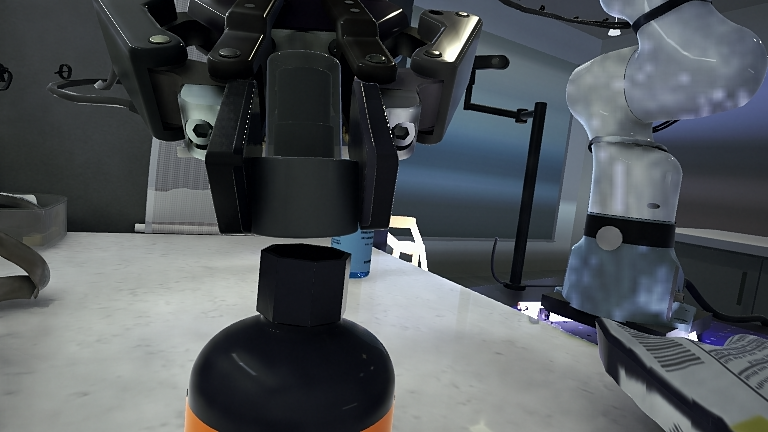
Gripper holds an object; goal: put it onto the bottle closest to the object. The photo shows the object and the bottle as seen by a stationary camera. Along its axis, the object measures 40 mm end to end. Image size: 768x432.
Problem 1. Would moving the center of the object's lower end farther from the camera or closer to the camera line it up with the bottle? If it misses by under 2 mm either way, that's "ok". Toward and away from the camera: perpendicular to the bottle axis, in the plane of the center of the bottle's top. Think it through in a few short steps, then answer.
Lower end at (304, 231), bottle at (307, 251)
Gap along the axis ≈ 4.1 mm
Pushed straight on, it lands at (303, 247)
Its miss has a component of 3.8 px farther from the camera
Scale that way ≈ 0.84 px/mm
Offset = 3.8 / 0.84 = 4.5 mm
=> Closer

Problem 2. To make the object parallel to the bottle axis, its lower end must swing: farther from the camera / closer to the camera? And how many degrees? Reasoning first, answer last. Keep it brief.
If it were straight, the object would be seen about 81° from end-on
It's seen about 82° from end-on
Its tail end leans 82 - 81 = 1° farther from the camera, so its lower end points closer to the camera
=> 1° farther
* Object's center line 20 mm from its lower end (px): (304, 147)
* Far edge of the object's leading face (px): (305, 224)
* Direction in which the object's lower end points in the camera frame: [-0.02, 1.00, 0.10]
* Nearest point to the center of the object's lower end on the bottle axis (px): (308, 234)
